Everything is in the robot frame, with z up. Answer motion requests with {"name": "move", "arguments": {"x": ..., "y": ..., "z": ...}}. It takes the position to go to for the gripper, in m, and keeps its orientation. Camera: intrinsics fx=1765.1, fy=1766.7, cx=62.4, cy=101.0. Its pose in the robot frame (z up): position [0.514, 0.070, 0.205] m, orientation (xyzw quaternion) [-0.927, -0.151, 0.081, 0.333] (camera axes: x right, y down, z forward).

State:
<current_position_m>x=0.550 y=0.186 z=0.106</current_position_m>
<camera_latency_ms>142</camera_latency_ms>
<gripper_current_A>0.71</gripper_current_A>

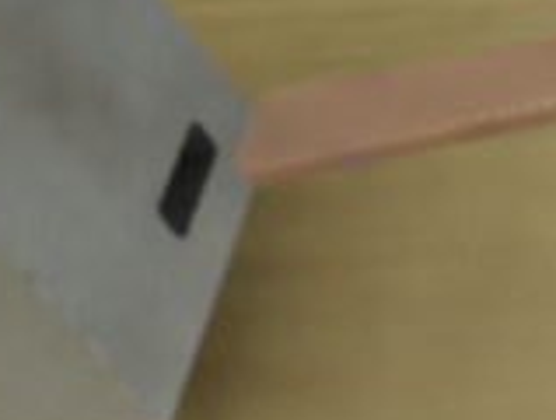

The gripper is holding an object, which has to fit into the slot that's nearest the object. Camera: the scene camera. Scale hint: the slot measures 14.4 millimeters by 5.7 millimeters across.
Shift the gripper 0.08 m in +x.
{"name": "move", "arguments": {"x": 0.630, "y": 0.186, "z": 0.106}}
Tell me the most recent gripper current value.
0.71 A
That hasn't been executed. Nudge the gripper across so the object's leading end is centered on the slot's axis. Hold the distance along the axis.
{"name": "move", "arguments": {"x": 0.554, "y": 0.190, "z": 0.099}}
